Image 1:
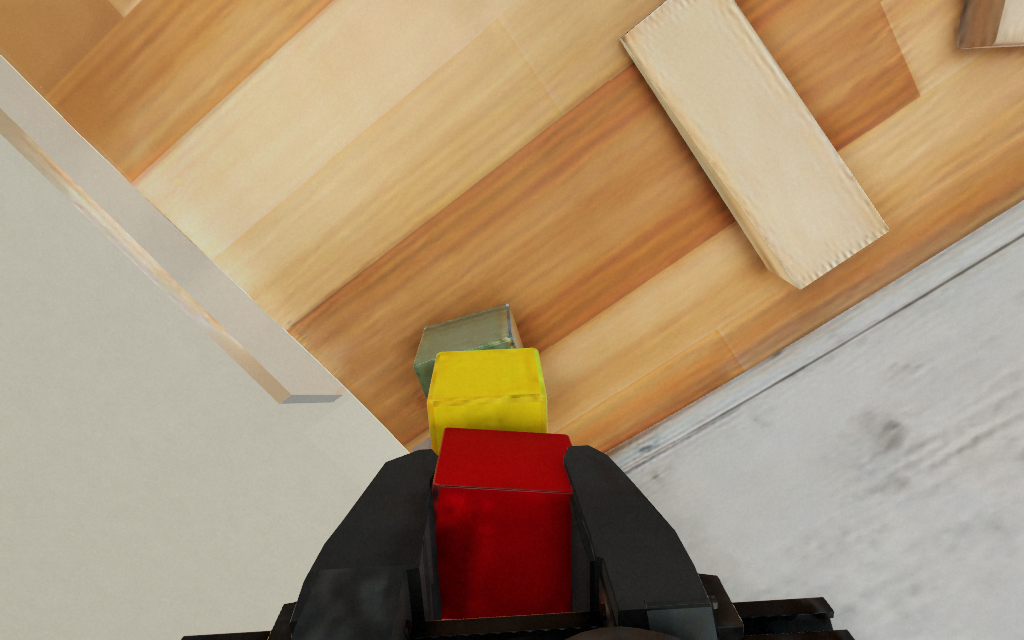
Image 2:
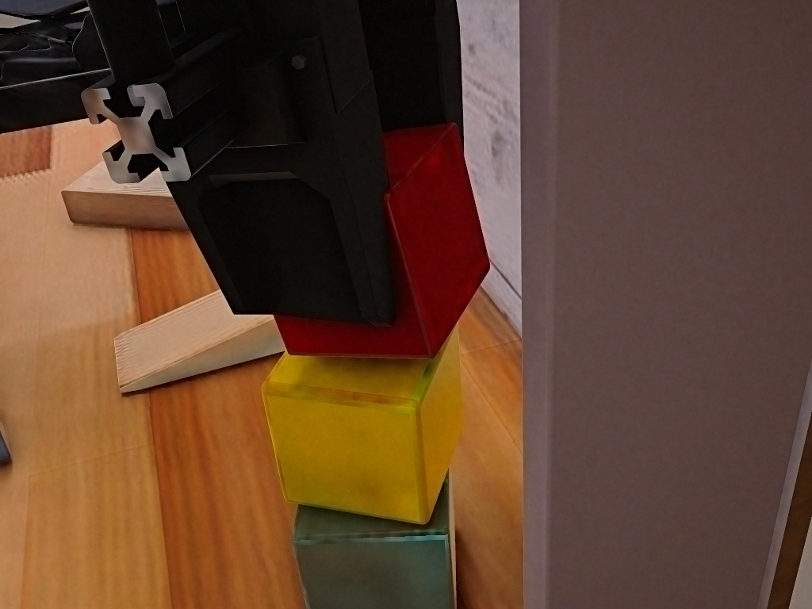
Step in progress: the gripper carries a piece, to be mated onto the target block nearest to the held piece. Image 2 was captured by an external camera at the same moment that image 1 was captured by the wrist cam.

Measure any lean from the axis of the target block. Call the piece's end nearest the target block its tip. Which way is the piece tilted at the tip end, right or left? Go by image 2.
Right
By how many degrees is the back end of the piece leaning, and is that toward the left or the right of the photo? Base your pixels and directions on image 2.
10°, toward the left.
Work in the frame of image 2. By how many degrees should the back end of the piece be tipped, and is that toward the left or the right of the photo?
10°, toward the right.
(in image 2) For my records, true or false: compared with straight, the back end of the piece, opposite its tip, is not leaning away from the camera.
False
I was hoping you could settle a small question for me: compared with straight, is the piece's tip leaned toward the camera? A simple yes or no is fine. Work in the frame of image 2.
Yes
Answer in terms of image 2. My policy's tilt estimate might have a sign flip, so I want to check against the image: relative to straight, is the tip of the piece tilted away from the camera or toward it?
The tip is tilted toward the camera.
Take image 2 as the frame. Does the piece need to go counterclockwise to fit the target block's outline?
Yes
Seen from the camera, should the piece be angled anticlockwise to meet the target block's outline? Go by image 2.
Yes
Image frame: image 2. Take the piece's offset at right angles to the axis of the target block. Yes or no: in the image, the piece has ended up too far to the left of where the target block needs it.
No
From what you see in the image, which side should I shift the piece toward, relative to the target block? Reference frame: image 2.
The left
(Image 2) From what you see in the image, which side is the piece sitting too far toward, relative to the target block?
The right
